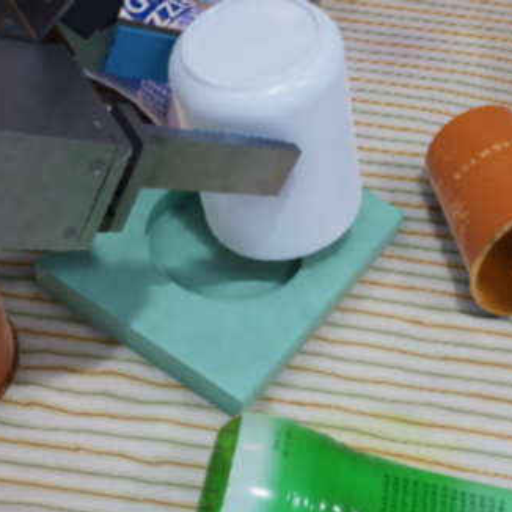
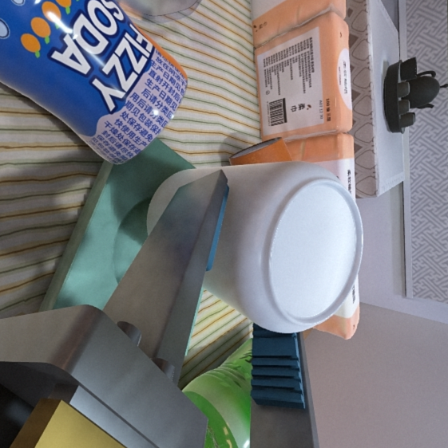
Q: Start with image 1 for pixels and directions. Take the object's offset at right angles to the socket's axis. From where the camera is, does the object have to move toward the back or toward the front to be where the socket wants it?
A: front
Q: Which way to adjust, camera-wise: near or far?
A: Near.
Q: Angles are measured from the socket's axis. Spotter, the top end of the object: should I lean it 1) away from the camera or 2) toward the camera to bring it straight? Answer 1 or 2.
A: 1
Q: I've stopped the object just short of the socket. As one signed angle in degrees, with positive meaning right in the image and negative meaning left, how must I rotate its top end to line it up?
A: 16°
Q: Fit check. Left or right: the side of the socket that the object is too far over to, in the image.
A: Right
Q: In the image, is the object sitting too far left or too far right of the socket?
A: Right
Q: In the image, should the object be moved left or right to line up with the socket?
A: Left
